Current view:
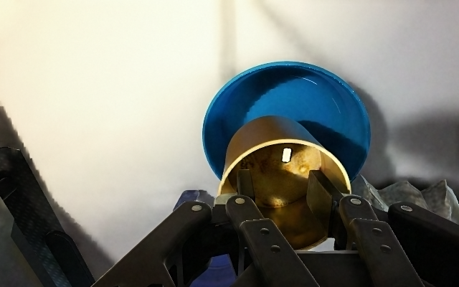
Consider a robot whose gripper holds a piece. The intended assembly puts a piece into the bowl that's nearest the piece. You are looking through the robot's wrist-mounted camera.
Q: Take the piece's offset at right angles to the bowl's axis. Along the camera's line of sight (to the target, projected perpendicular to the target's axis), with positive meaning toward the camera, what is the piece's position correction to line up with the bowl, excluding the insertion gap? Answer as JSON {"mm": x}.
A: {"mm": 8.2}
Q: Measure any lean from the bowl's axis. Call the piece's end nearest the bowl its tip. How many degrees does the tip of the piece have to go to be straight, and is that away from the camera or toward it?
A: 7°, toward the camera
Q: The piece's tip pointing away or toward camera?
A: away
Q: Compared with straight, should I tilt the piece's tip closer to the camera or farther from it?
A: Closer to the camera.
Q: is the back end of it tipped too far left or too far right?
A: right
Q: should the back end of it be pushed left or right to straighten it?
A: left
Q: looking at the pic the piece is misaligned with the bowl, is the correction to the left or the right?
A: to the right
